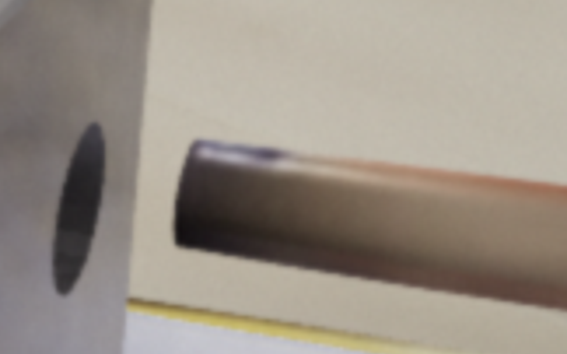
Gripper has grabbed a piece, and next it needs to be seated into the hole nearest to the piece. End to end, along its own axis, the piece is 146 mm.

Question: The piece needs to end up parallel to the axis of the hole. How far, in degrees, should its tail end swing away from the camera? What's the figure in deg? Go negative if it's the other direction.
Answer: 2
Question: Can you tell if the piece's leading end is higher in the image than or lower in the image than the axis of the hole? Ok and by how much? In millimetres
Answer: higher, 2.7 mm
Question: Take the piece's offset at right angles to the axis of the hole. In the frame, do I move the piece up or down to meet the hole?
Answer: down
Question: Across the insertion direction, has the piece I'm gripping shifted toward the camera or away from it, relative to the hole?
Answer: It has shifted away from the camera.
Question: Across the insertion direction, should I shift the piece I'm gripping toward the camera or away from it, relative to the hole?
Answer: I should shift it toward the camera.
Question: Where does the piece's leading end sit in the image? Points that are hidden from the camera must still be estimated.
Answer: (186, 192)
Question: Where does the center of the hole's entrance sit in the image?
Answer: (80, 209)
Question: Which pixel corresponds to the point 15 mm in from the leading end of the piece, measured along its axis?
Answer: (376, 219)
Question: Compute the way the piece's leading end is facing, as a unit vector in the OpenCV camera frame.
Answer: [-0.94, -0.18, 0.27]
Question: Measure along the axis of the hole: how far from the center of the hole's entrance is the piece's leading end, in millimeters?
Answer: 7.8 mm
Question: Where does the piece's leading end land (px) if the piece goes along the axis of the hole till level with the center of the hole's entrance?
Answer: (93, 177)
